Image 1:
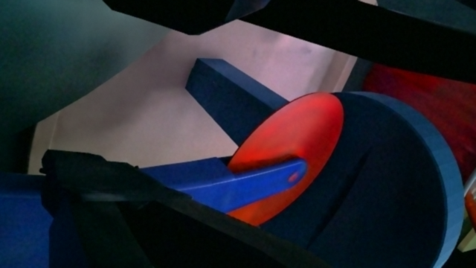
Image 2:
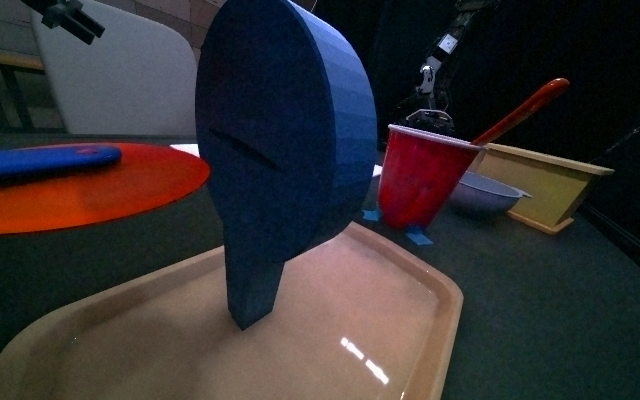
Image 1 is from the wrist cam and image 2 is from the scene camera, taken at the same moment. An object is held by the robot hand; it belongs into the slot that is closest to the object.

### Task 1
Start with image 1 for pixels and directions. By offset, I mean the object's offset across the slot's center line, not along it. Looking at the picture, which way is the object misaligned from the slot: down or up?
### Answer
Up
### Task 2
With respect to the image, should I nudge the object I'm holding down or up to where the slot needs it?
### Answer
down
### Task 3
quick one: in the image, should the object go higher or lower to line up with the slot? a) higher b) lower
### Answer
b
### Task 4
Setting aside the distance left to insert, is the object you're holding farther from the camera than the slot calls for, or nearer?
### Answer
Nearer
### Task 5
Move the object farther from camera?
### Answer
Yes
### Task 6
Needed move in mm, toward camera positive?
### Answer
-5.6 mm
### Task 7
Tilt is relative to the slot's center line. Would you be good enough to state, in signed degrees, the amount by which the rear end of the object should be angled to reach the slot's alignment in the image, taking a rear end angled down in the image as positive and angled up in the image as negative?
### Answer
+3.1°
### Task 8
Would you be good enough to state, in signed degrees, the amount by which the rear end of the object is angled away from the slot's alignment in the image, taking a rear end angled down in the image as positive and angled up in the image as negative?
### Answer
-3.1°
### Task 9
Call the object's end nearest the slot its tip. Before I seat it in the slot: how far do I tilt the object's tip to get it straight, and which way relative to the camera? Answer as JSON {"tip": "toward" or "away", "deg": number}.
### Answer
{"tip": "away", "deg": 1.6}
